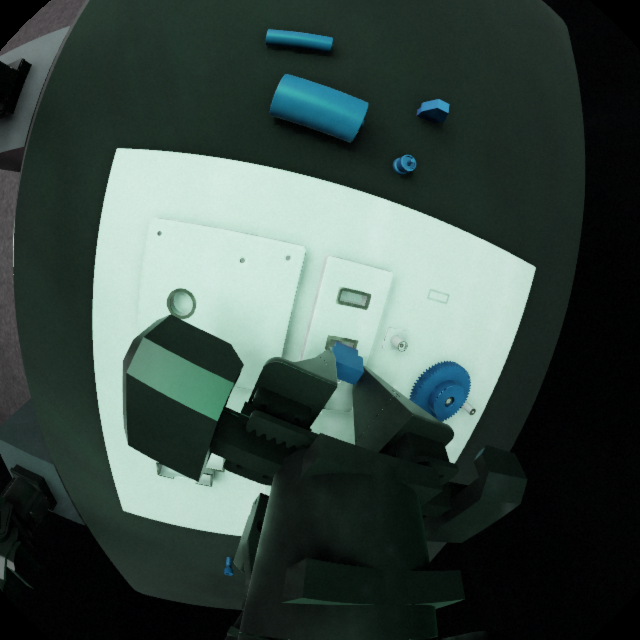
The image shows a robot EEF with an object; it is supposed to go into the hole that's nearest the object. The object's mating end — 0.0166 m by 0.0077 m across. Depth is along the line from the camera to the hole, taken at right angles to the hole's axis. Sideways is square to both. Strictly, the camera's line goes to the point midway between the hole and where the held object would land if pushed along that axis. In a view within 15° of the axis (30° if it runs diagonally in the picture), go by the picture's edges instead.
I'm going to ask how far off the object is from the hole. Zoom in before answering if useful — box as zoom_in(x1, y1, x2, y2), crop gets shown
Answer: zoom_in(300, 310, 400, 410)
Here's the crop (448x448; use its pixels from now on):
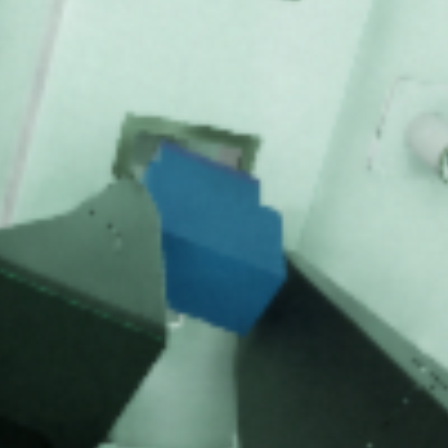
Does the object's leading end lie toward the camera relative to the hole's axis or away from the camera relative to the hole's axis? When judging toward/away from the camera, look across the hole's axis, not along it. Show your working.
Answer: Leading end at (201, 178), hole at (182, 167)
Gap along the axis ≈ 12.1 mm
Pushed straight in, it lands at (183, 150)
Its miss has a component of 14.1 px toward the camera
Scale that way ≈ 5.54 px/mm
Offset = 14.1 / 5.54 = 2.5 mm
Answer: Toward
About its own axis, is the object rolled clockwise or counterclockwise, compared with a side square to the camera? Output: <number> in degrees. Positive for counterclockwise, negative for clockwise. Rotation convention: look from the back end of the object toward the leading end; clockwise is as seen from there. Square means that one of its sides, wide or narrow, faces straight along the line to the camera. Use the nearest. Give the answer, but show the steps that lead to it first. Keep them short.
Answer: Across its leading end, its midline runs from (151, 159) to (249, 197)
Square to the camera, that would run from (147, 177) to (254, 179)
So it's rolled about 24° clockwise
Answer: -24
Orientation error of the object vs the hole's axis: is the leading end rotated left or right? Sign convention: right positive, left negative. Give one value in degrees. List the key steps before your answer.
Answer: Leading end at (201, 178)
20 mm back along its center line: (199, 254)
If it were straight, that would be at (234, 232)
The difference has a component of 41.9 px left
At about 7.14 px/mm, that's 41.9 / 7.14 = 5.9 mm
Its back end leans asin(5.9 / 20) = 17° that way, so its leading end points right
Answer: 17
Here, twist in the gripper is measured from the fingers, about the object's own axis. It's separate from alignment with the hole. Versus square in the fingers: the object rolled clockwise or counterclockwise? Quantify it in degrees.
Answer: Counterclockwise, 3 degrees
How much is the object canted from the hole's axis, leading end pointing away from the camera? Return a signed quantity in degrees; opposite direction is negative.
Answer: -1
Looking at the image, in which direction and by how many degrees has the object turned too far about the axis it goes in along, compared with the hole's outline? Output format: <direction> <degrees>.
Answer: clockwise 6
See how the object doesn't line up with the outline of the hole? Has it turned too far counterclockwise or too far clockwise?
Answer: clockwise
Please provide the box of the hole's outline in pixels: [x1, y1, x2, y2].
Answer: [129, 132, 241, 199]
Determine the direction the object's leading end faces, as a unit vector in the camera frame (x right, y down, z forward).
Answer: [0.09, -0.44, 0.89]
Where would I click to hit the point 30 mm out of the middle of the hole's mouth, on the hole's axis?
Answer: (229, 245)
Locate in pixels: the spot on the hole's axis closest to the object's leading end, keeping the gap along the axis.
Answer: (199, 196)
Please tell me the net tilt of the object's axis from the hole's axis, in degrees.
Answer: 17 degrees
